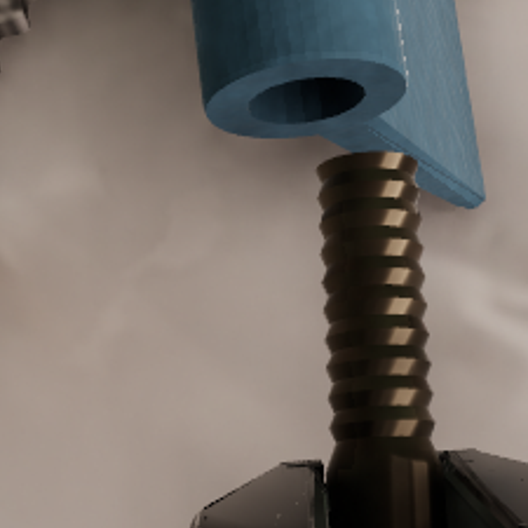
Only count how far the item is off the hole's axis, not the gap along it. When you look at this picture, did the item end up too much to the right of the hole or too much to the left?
right

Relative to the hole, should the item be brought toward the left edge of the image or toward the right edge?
It should be brought toward the left edge.

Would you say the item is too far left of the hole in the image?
No

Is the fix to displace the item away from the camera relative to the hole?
Yes

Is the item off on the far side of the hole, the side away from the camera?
No

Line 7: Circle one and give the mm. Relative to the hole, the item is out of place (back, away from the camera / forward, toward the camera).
Forward, toward the camera, 2 mm

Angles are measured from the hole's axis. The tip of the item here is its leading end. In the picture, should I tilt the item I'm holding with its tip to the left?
Yes
